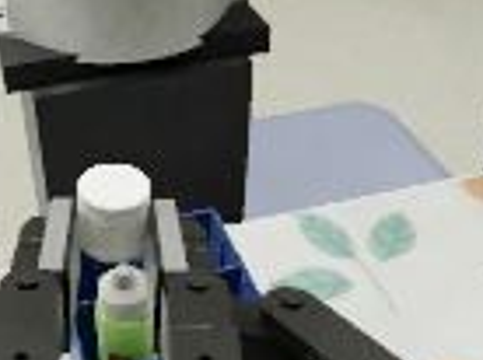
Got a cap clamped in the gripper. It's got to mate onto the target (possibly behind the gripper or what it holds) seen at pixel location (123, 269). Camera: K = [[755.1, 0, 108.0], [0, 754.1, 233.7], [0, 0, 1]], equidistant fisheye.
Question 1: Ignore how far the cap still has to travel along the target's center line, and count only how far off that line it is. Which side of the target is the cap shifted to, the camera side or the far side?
The camera side, 4.8 mm.

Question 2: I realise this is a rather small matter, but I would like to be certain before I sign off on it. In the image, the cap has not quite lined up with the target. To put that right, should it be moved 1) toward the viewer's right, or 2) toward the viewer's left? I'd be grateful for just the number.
1

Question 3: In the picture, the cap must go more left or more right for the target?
More right
